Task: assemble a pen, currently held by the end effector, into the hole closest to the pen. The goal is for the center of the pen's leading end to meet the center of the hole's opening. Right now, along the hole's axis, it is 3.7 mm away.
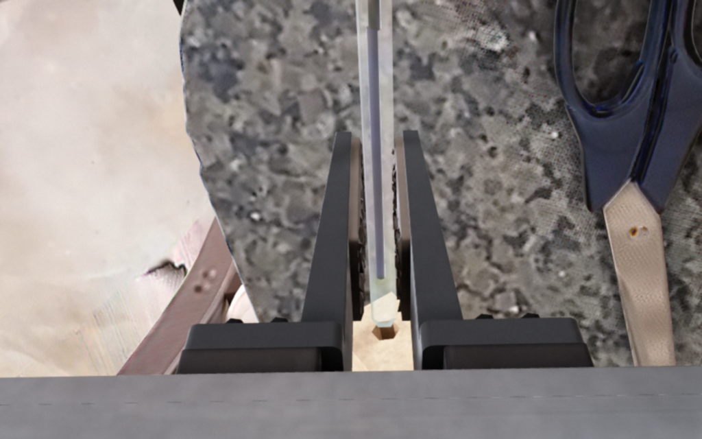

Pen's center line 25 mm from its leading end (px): (382, 265)
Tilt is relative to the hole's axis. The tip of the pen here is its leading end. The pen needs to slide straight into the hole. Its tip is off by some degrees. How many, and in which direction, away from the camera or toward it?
5 degrees, away from the camera.
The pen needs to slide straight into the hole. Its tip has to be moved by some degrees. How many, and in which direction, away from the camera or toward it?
5 degrees, toward the camera.
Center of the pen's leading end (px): (383, 319)
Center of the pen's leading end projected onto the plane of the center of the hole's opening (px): (385, 326)
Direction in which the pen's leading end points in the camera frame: [0.05, 0.74, 0.67]
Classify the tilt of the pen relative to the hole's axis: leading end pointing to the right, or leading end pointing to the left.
Left
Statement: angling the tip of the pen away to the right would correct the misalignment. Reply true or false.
true
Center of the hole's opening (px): (385, 330)
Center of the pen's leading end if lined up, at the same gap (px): (384, 322)
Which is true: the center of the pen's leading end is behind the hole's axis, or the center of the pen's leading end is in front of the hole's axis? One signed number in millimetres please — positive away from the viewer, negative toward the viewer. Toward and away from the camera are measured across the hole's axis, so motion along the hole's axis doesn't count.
1
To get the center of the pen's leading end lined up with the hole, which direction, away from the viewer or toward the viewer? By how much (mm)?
1 mm toward
